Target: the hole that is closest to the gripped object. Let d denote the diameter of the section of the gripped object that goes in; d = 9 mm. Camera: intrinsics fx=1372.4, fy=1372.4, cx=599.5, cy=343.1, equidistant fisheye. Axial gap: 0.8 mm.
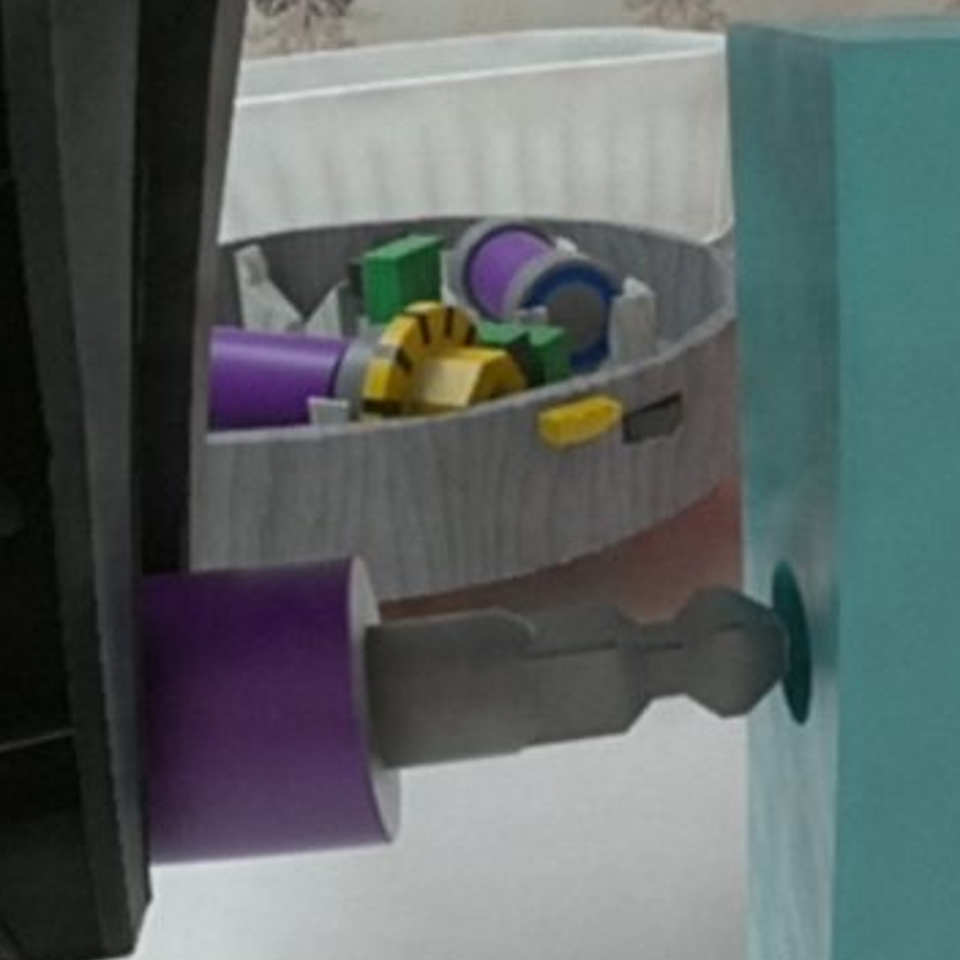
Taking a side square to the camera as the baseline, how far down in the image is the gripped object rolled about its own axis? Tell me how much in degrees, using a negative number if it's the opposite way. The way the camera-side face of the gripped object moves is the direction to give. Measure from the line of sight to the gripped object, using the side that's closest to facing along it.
28

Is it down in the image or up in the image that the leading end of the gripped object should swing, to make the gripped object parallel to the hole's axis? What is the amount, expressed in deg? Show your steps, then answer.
Leading end at (783, 641)
30 mm back along its center line: (296, 707)
If it were straight, that would be at (292, 691)
The difference has a component of 16.4 px down in the image
At about 16.38 px/mm, that's 16.4 / 16.38 = 1.0 mm
Its rear end leans asin(1.0 / 30) = 2° that way, so its leading end points up in the image
Final answer: down, 2°

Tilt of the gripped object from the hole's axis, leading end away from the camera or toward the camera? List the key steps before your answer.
If it were straight, the gripped object would be seen about 78° from end-on
It's seen about 80° from end-on
Its rear end leans 80 - 78 = 2° away from the camera, so its leading end points toward the camera
Final answer: toward

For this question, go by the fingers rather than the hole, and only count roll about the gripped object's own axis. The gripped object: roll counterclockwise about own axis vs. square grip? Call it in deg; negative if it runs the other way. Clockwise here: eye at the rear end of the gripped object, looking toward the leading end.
2

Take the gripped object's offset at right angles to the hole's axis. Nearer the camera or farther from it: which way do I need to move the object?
Farther from it.

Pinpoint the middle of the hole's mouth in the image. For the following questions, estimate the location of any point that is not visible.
(790, 642)

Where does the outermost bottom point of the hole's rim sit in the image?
(800, 726)

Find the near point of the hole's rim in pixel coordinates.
(809, 639)

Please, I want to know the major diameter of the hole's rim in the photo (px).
169 px

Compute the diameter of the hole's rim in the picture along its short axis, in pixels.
36 px

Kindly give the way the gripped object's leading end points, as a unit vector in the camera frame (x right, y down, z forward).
[0.99, -0.13, 0.08]

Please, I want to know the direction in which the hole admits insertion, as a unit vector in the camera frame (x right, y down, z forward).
[0.99, -0.09, 0.10]

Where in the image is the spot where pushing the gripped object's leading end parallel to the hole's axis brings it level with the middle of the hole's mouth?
(795, 639)

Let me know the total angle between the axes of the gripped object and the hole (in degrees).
3°
